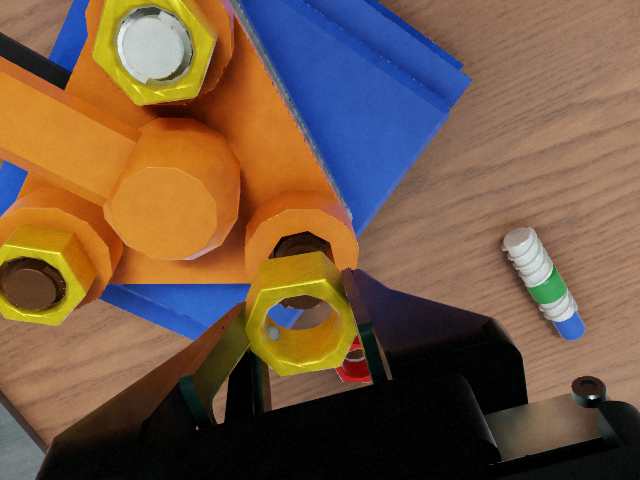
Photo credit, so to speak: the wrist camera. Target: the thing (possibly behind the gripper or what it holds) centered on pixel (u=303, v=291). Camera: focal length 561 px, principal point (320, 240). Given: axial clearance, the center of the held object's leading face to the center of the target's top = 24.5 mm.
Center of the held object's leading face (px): (299, 298)
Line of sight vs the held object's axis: 33 deg
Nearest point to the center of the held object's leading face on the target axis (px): (308, 334)
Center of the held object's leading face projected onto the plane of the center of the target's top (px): (295, 257)

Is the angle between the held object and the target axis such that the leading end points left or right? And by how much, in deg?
1 deg right

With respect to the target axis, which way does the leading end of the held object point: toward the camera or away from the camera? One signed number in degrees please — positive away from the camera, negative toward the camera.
+1

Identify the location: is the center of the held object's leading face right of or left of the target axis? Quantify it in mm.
1.5 mm left

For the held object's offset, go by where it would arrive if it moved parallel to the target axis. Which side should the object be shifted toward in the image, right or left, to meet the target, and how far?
Right, 1.5 mm

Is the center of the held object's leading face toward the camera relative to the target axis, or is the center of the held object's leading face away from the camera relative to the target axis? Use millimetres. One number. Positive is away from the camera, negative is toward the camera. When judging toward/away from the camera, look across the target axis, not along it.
-13.5

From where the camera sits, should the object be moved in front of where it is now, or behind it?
behind
